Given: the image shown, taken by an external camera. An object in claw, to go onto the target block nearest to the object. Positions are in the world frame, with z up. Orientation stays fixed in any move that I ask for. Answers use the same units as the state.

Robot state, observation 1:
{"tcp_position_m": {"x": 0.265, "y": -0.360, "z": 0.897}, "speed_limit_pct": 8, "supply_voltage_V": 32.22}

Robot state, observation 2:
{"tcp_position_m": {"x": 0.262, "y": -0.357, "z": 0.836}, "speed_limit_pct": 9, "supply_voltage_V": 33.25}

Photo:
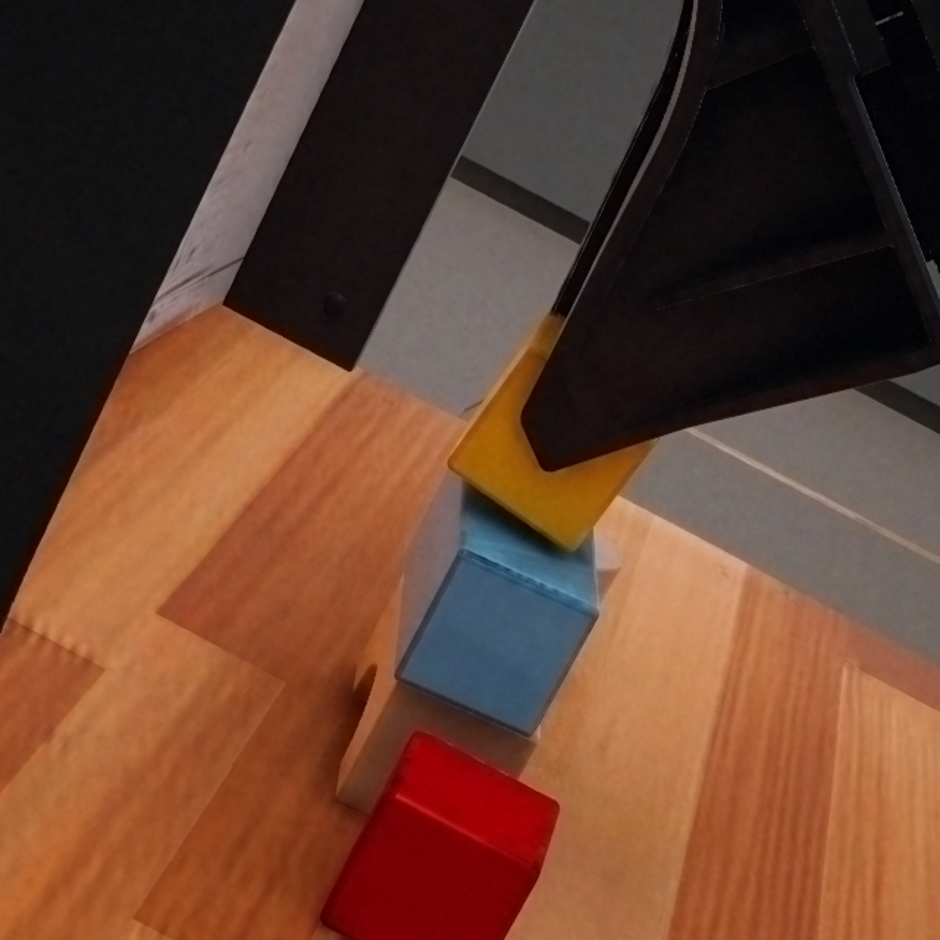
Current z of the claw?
0.836 m
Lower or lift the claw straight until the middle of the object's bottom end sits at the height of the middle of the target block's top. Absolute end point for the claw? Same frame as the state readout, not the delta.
{"x": 0.262, "y": -0.357, "z": 0.832}
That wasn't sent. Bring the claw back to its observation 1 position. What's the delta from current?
{"x": 0.003, "y": -0.003, "z": 0.061}
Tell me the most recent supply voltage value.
33.25 V
